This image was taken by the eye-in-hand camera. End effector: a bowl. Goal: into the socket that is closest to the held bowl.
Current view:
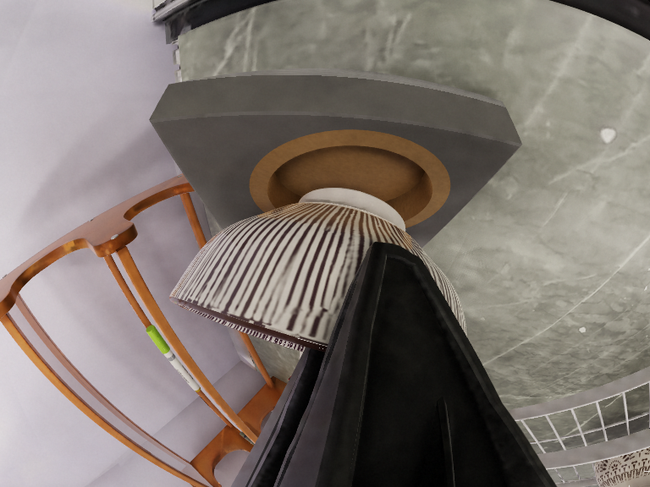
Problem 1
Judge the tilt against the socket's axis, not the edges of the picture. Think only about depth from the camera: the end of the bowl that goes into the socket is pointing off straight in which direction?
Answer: Away from the camera

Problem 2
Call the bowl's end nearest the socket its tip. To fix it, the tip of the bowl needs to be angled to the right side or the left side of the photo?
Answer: It needs to be angled to the left side.
